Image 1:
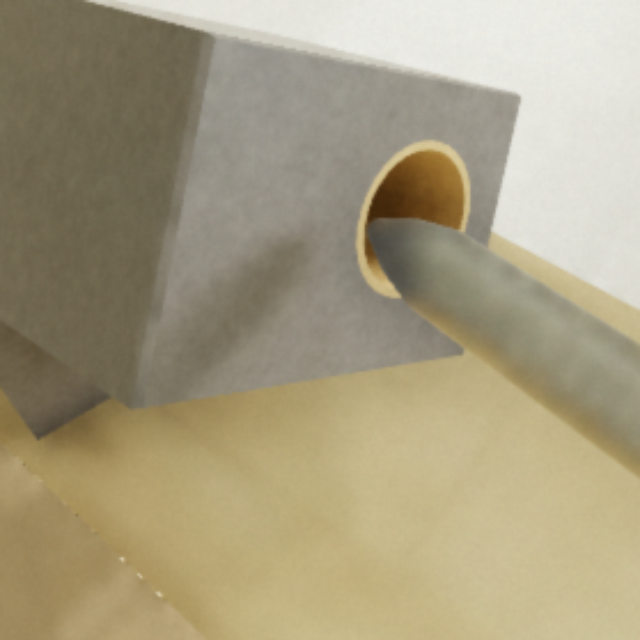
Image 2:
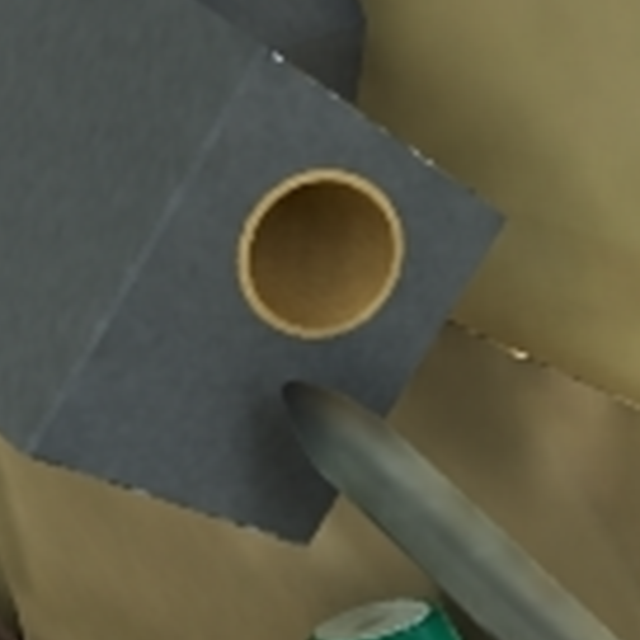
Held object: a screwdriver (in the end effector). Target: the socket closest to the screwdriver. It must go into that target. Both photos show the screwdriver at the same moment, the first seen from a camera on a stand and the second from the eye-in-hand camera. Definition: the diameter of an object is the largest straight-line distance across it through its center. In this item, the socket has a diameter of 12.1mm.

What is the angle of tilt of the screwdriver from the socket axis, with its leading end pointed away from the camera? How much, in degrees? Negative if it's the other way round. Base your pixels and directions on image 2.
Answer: -8.4

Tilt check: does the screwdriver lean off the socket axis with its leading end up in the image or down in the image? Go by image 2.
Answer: up

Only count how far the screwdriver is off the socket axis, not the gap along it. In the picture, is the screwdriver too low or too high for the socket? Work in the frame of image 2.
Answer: It's too low in the picture.

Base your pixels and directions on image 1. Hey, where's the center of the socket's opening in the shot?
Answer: (417,219)

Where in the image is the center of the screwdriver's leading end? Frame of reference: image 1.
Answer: (375,227)

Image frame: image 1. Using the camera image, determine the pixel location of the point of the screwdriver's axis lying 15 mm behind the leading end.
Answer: (512,320)

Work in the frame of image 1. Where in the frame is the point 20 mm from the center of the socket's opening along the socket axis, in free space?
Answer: (615,293)

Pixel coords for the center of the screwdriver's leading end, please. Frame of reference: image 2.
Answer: (289,387)

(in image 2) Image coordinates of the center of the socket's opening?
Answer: (324,256)

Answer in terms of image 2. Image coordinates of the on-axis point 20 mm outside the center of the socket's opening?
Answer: (485,374)

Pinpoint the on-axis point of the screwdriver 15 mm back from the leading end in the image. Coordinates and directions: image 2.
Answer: (414,505)

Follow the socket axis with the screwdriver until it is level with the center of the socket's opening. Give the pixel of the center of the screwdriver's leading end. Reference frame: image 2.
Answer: (254,359)

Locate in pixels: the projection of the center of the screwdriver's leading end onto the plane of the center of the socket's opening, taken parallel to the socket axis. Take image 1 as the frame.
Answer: (332,211)
